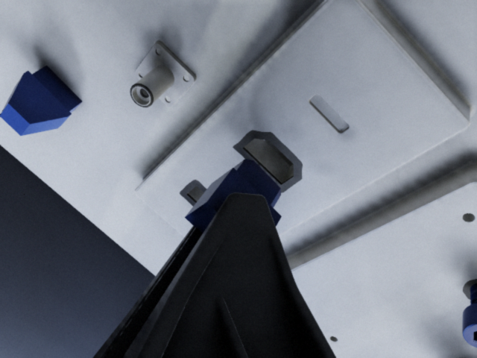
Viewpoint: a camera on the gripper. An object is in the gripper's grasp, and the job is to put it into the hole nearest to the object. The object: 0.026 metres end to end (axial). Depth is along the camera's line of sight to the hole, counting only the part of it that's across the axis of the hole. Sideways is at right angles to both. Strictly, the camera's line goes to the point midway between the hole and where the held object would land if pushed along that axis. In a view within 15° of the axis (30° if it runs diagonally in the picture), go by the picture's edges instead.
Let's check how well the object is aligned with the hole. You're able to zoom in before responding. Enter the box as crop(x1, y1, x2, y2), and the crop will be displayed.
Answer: crop(180, 100, 300, 220)
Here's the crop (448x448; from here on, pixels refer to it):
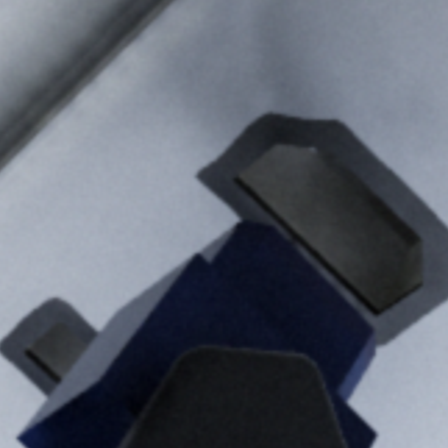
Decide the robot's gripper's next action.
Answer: Tilt the object's rear end 4° right and 4° closer to the camera, pivoting on its leading end. Shift the object 1.5 mm closer to the camera. Then guide it straight in.
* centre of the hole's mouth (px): x=337, y=223
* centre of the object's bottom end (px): x=296, y=296
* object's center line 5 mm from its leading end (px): x=272, y=332
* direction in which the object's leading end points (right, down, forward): [0.43, -0.59, 0.68]
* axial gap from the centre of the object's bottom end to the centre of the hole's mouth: 9.6 mm
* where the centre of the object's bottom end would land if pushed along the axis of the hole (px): x=331, y=234
